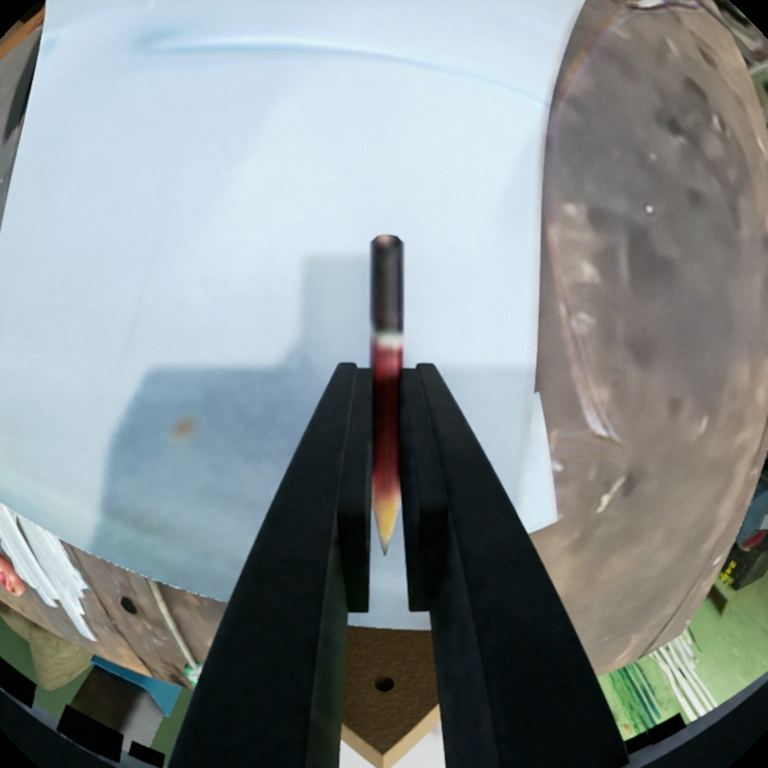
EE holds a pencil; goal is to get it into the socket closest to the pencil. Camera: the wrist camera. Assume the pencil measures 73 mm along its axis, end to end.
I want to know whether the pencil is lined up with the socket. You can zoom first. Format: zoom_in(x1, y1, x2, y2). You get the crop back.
zoom_in(170, 400, 530, 760)
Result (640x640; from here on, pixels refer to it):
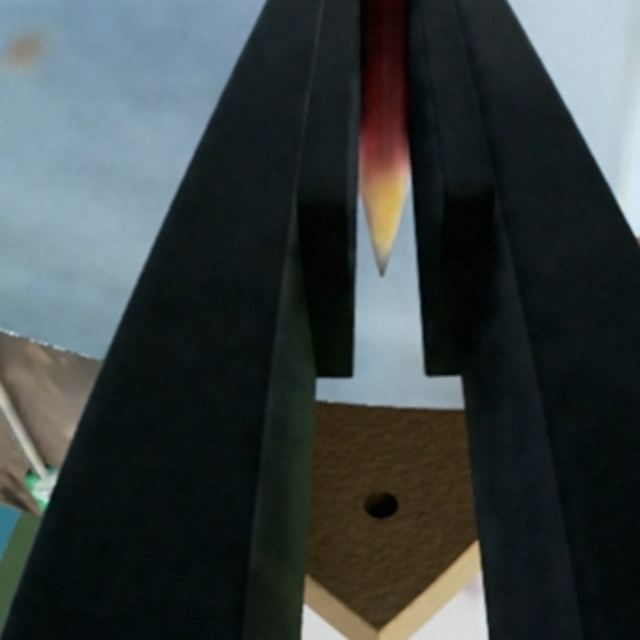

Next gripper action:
Tilt the pencil's back end 6° toward the viewer, pivoting on its leading end. Shift the pencil 2 mm toward the viewer. Then push it straight in.
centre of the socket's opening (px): (380, 504)
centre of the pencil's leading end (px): (382, 276)
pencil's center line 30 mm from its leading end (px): (384, 68)
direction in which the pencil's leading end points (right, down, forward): [-0.01, 0.99, 0.13]
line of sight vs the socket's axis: 29°
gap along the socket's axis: 63 mm
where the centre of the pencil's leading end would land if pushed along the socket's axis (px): (382, 498)
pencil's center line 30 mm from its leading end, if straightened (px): (381, 77)
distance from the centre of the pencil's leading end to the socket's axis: 2 mm
